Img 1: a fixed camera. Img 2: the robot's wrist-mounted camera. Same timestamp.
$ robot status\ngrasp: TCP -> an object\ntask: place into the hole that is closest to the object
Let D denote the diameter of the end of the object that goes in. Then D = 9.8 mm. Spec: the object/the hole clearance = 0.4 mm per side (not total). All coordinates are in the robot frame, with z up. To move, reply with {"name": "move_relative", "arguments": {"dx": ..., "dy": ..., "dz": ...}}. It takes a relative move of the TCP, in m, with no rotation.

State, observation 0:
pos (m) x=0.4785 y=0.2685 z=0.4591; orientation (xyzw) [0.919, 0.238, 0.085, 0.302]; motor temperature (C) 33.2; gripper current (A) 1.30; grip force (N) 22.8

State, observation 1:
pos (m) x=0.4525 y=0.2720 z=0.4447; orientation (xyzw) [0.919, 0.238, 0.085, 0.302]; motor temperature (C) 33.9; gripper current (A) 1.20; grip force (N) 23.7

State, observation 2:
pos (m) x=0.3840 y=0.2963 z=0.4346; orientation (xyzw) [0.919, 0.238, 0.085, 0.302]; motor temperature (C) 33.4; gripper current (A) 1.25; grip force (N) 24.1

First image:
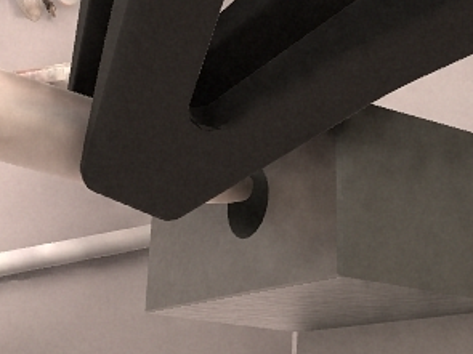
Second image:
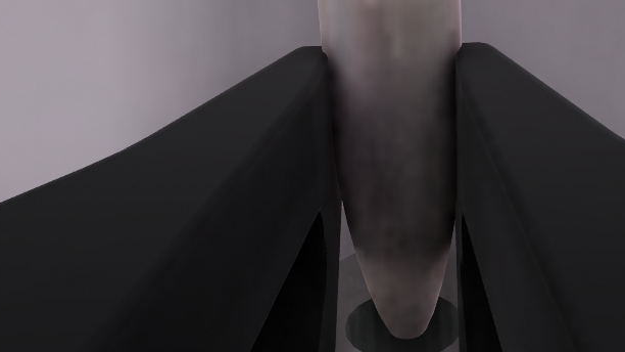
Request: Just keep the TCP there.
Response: {"name": "move_relative", "arguments": {"dx": 0.0000, "dy": 0.0000, "dz": 0.0000}}
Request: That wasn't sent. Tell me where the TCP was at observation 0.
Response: x=0.4785 y=0.2685 z=0.4591
